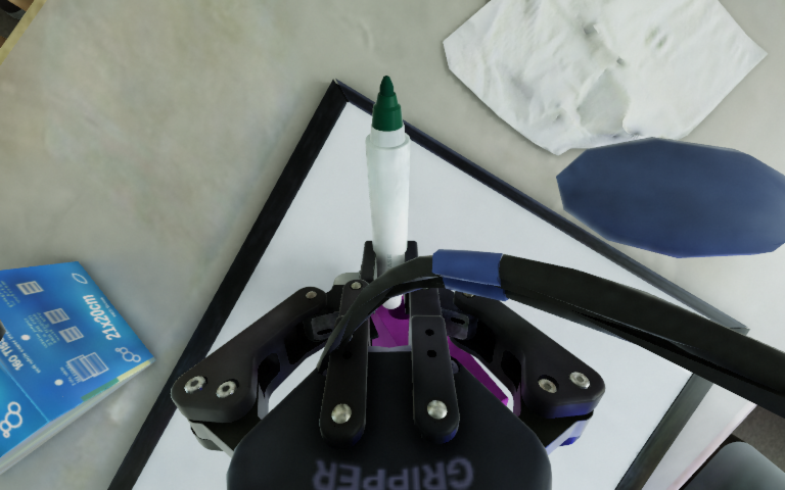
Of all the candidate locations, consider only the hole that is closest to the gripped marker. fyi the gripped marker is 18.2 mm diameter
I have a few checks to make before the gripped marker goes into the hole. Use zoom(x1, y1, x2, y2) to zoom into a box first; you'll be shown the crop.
zoom(290, 200, 460, 370)
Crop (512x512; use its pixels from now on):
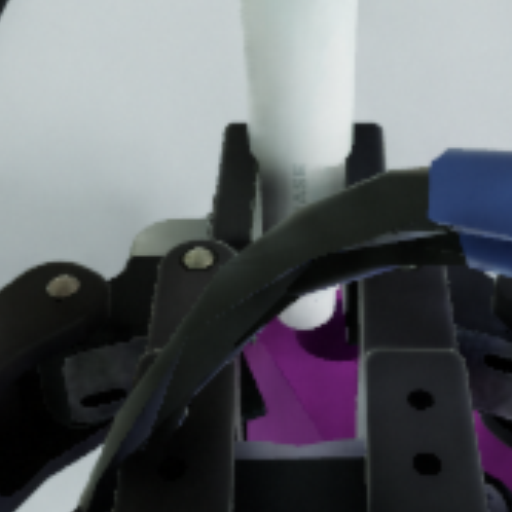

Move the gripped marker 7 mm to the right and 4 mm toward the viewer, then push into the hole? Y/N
No. Swing the gripped marker's rear end 16° away from the viewer, pivoting on its leading end. Then make that move, and push it straight in.
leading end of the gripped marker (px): [303, 305]
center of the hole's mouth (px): [338, 329]
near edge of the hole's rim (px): [339, 361]
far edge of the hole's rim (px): [338, 300]
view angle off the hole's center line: 48°
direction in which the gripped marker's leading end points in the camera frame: [0.01, 0.69, 0.72]
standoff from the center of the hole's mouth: 3 mm
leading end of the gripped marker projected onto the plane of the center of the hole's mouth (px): [304, 316]
